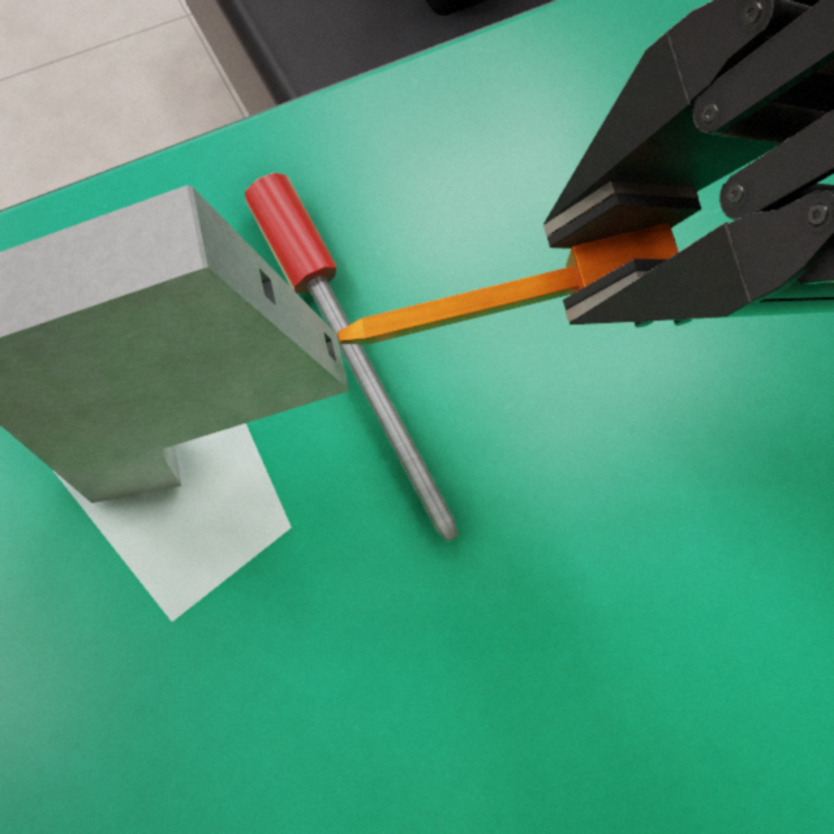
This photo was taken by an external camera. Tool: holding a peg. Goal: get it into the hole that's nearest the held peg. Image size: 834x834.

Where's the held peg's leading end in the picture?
(338, 338)
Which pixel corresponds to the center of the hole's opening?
(330, 347)
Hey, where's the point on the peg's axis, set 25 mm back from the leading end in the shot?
(447, 311)
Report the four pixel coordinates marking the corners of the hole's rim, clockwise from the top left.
(323, 331), (331, 339), (336, 362), (328, 355)
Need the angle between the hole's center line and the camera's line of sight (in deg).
77
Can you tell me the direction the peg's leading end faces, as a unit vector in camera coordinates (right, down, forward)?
[-0.97, 0.24, 0.01]
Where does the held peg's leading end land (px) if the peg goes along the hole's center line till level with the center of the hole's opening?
(326, 341)
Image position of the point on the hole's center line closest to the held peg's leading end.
(341, 343)
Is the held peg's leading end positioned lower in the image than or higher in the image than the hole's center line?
Higher
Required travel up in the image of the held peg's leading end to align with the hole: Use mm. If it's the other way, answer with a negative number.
-1.4
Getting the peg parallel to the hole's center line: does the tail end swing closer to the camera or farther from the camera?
Closer
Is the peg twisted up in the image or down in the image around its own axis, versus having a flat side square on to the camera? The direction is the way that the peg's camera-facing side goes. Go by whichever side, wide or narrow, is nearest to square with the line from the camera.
Up
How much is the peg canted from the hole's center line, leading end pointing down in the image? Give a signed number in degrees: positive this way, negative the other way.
-4
